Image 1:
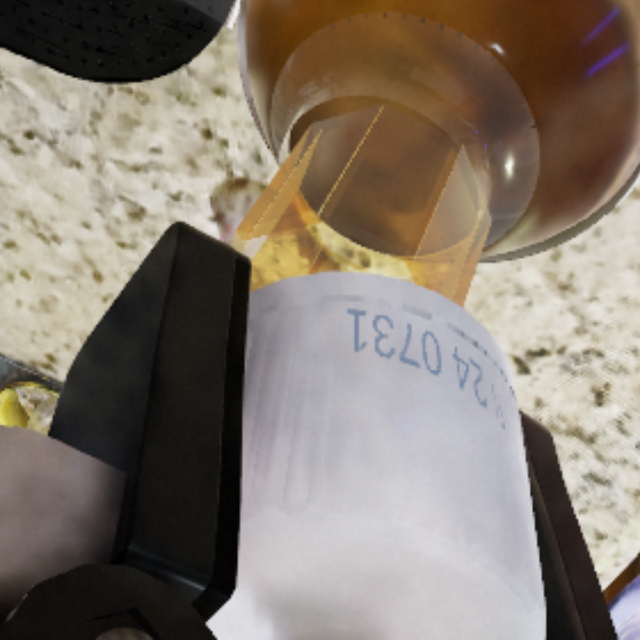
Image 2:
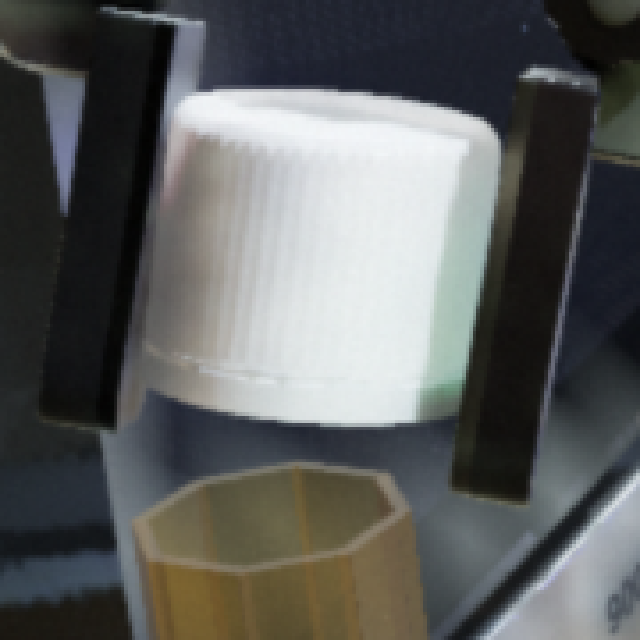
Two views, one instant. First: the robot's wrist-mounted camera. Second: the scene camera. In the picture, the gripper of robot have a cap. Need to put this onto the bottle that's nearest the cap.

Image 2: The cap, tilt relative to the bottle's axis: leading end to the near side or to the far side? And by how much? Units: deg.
near side, 7°

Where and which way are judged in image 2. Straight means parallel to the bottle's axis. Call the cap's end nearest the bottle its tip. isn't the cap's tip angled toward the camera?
yes

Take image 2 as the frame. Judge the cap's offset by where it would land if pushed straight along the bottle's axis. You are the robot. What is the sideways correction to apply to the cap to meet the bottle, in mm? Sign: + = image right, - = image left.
-5.1 mm

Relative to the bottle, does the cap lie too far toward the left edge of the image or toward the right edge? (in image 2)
It lies too far toward the right edge.

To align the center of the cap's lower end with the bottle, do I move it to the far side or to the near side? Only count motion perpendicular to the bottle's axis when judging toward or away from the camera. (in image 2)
near side

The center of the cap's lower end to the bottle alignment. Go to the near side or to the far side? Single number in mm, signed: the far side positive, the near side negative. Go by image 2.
-2.2
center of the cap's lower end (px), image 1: [348, 403]
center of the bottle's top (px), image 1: [328, 315]
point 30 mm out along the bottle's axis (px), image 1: [205, 553]
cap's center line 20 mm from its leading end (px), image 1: [332, 595]
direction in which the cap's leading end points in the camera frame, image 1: [0.07, -0.60, 0.80]
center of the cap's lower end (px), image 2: [308, 385]
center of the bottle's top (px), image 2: [269, 514]
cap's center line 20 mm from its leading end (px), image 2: [326, 165]
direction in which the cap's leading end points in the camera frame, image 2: [-0.07, 0.98, 0.21]
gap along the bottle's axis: 10.9 mm
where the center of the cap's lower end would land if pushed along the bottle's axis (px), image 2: [324, 498]
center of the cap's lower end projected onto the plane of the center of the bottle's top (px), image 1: [380, 329]
